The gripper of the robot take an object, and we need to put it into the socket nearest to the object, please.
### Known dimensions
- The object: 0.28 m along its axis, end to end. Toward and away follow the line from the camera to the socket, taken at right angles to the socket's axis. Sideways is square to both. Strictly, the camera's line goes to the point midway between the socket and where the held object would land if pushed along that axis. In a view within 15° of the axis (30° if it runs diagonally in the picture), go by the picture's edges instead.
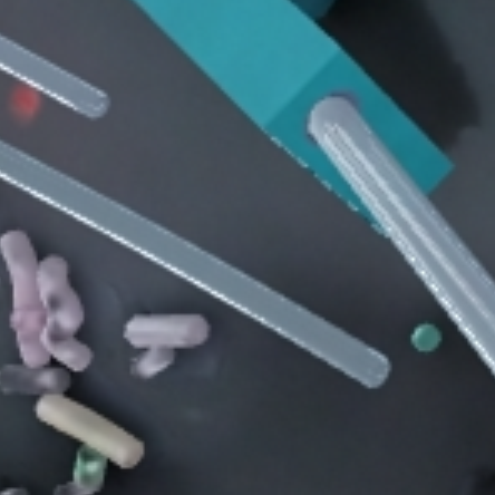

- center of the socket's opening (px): [332, 117]
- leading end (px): [323, 109]
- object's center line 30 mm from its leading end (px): [430, 243]
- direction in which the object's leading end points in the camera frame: [-0.55, -0.57, 0.62]
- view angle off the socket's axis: 49 deg

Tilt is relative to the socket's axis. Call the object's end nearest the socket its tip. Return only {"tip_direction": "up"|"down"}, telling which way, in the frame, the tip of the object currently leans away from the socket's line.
{"tip_direction": "up"}

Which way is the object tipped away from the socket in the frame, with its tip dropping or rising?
rising

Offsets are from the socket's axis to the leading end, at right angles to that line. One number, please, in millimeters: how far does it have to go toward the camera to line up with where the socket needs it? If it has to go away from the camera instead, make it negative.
-3.3 mm

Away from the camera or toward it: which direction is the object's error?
Toward the camera.

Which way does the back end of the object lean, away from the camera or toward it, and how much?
Toward the camera, 4 degrees.
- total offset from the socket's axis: 3.3 mm
